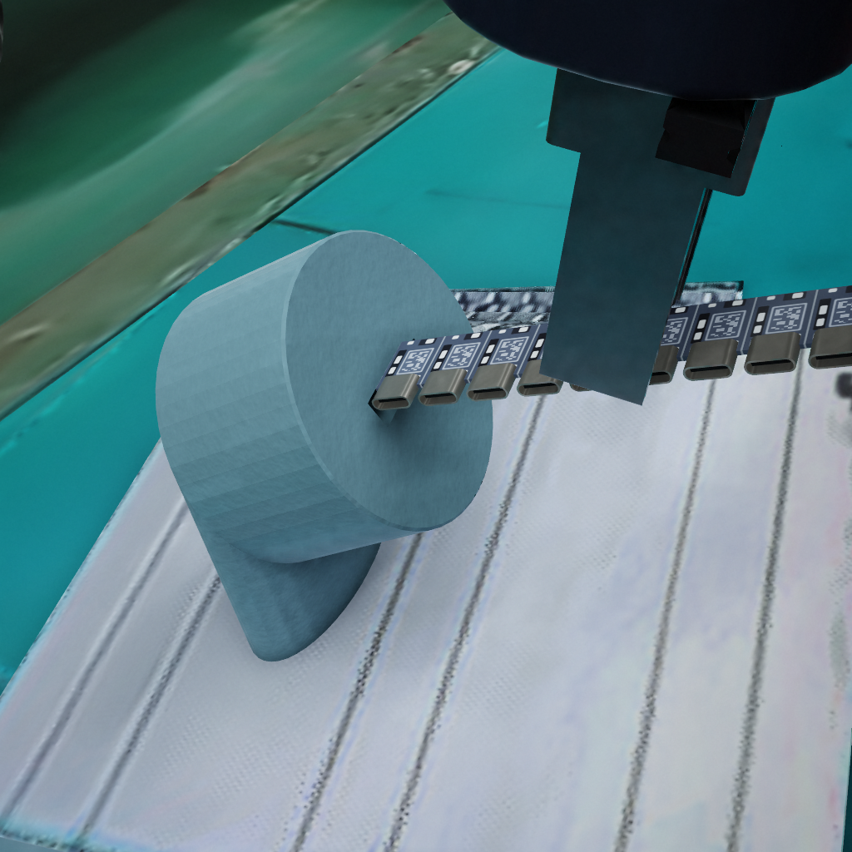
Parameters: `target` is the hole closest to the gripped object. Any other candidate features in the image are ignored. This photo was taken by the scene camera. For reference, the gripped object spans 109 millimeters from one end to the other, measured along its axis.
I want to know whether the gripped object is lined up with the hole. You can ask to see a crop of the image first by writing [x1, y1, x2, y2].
[330, 230, 610, 510]
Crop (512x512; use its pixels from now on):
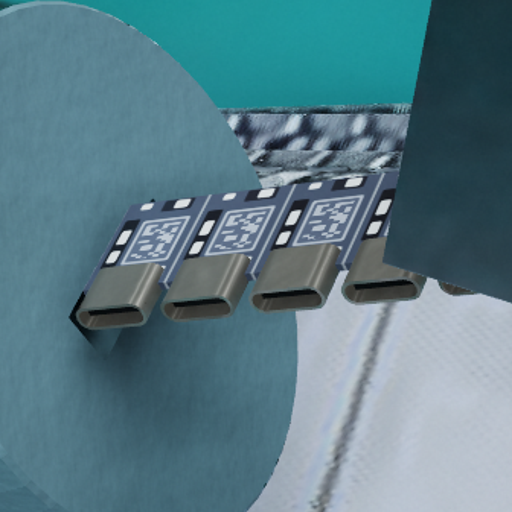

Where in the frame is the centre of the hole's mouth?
(123, 270)

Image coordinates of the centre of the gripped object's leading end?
(101, 263)

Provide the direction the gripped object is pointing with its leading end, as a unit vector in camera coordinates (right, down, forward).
[-0.85, 0.08, 0.51]

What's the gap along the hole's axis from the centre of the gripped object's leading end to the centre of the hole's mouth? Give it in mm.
1.9 mm

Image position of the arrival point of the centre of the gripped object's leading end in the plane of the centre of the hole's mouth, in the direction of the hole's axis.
(88, 267)

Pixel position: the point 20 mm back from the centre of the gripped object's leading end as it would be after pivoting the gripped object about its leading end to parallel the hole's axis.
(237, 215)

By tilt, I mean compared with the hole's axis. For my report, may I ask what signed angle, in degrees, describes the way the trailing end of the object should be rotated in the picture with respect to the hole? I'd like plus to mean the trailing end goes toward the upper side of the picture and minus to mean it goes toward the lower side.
+11°

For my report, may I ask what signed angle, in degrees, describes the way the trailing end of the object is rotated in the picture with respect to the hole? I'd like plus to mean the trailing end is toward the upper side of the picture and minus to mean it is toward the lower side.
-11°

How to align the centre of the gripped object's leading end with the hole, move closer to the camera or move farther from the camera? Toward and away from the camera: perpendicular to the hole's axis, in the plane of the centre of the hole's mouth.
farther

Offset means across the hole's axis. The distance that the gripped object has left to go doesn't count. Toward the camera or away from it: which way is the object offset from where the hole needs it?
Toward

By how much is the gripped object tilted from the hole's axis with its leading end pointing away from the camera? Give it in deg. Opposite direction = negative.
-6

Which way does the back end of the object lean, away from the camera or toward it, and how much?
Away from the camera, 6 degrees.
